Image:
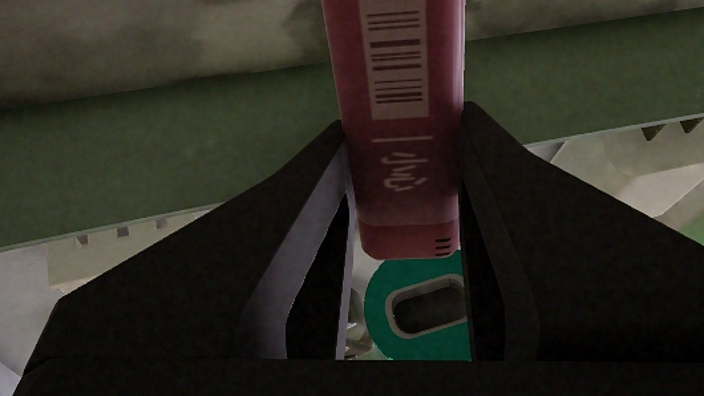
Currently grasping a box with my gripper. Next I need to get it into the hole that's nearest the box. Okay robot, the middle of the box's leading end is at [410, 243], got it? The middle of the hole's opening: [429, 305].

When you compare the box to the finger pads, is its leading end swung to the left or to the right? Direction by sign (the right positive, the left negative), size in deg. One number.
1
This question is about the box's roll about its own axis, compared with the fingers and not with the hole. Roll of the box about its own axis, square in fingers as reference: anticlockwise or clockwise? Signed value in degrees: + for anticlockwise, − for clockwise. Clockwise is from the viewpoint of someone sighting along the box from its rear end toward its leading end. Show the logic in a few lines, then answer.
Across its leading end, its midline runs from [365, 245] to [457, 242]
Square in the fingers, that would run from [365, 244] to [457, 243]
So it's rolled about 2° anticlockwise
Answer: 2
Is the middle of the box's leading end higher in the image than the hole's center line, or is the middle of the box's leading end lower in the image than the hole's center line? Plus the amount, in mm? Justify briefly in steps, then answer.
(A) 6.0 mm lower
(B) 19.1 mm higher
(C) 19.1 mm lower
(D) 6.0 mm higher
Leading end at [410, 243], hole at [429, 305]
Gap along the axis ≈ 79.7 mm
Pushed straight in, it lands at [420, 325]
Its miss has a component of 18.9 px toward the bottom of the picture
Scale that way ≈ 3.16 px/mm
Offset = 18.9 / 3.16 = 6.0 mm
Answer: A
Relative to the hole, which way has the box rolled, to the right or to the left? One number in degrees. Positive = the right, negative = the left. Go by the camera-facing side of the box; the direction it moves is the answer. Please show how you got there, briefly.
Across its leading end, its midline runs from [365, 245] to [457, 242]
Matched to the hole, that would run from [367, 255] to [454, 231]
So it's rolled about 16° to the left
Answer: -16
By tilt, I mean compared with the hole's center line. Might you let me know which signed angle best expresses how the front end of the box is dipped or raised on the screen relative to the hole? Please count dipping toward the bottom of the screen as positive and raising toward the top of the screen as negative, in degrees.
+16°
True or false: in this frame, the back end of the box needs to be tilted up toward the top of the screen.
False
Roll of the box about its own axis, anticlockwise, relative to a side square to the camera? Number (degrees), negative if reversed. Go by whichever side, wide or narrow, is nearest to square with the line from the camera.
-2
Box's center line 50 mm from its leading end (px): [397, 66]
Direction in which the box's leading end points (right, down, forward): [0.12, 0.59, 0.80]
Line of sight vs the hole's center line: 14 degrees
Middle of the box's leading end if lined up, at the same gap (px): [425, 216]
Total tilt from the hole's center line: 16 degrees
